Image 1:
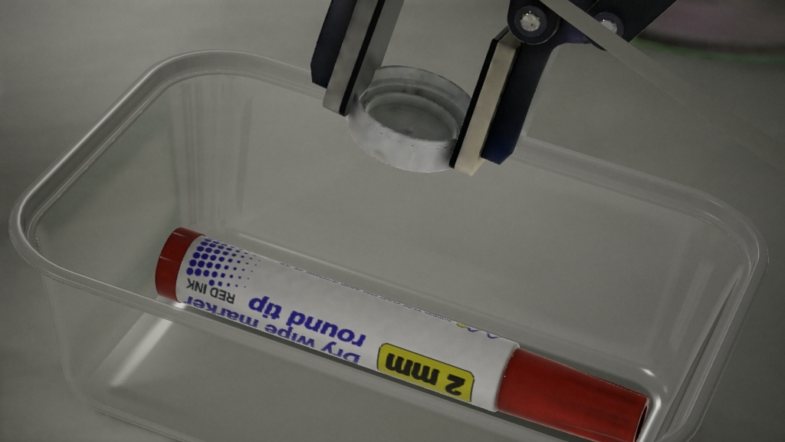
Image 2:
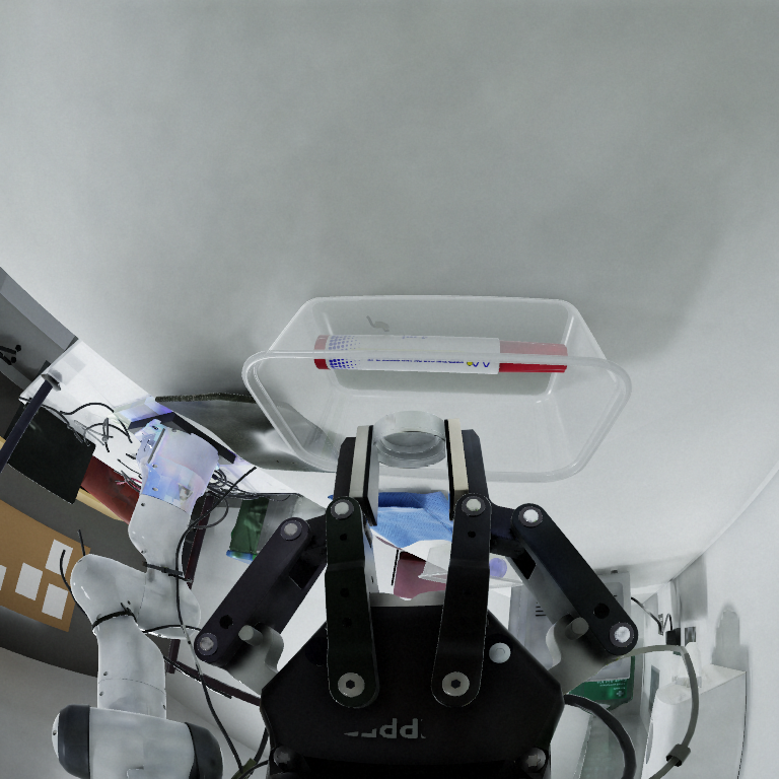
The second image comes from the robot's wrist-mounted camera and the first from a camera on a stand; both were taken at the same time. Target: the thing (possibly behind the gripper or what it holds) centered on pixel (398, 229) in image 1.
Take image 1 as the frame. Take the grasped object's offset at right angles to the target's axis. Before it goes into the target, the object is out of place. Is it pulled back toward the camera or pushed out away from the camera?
Pushed out

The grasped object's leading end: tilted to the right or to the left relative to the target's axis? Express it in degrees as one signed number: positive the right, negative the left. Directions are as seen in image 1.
-8

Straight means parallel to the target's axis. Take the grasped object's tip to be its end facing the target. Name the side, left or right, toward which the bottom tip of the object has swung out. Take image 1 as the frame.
left
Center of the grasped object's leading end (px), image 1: [407, 134]
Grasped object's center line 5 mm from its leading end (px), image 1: [412, 118]
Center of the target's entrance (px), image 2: [433, 434]
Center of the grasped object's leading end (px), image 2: [409, 431]
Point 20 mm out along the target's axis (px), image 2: [429, 472]
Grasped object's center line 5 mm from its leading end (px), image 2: [410, 441]
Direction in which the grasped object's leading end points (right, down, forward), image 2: [0.01, -0.79, 0.61]
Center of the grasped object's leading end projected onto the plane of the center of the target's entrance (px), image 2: [412, 407]
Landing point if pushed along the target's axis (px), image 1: [401, 173]

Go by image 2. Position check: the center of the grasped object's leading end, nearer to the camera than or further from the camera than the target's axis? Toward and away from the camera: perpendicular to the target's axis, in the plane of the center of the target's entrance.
Nearer
